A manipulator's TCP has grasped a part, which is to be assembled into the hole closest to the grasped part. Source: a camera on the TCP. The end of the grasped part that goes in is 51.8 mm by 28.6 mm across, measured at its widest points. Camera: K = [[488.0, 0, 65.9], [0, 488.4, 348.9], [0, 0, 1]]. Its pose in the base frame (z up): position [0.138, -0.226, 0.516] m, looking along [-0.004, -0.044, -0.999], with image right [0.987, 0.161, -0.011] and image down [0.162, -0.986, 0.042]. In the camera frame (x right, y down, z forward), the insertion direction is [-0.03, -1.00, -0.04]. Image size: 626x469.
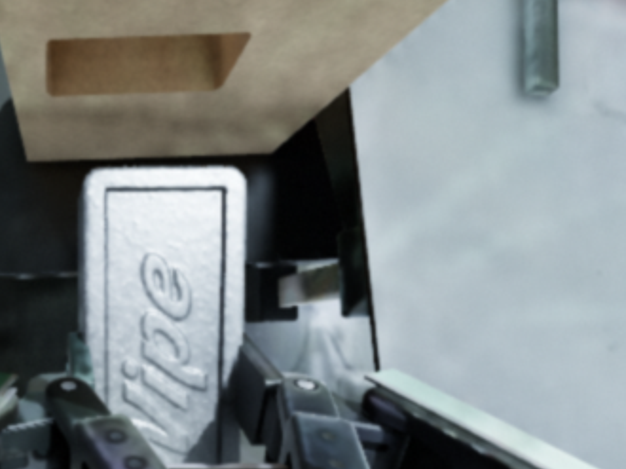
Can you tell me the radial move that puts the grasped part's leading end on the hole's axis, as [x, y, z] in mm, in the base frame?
[-8.4, -1.7, 27.4]
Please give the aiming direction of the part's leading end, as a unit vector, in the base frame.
[-0.17, 0.99, 0.03]
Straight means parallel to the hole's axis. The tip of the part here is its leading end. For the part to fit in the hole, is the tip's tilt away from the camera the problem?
No
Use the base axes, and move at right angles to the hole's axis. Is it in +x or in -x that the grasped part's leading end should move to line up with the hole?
-x
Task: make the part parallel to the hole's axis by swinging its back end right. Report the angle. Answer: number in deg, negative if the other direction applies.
+2
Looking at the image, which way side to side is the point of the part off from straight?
Right
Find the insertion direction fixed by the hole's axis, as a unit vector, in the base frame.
[-0.19, 0.98, 0.00]
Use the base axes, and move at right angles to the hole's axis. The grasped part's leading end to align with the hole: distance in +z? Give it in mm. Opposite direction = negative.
+27.4
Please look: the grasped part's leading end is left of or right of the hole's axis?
right
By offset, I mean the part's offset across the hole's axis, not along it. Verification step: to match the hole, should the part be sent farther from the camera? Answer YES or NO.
NO
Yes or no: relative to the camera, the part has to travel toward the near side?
Yes
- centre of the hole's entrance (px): (140,67)
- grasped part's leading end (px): (156,174)
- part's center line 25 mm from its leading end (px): (155,251)
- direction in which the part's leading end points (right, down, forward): [-0.01, -1.00, -0.07]
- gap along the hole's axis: 20.7 mm
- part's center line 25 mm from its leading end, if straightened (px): (158,250)
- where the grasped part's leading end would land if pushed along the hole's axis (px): (154,111)
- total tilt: 2°
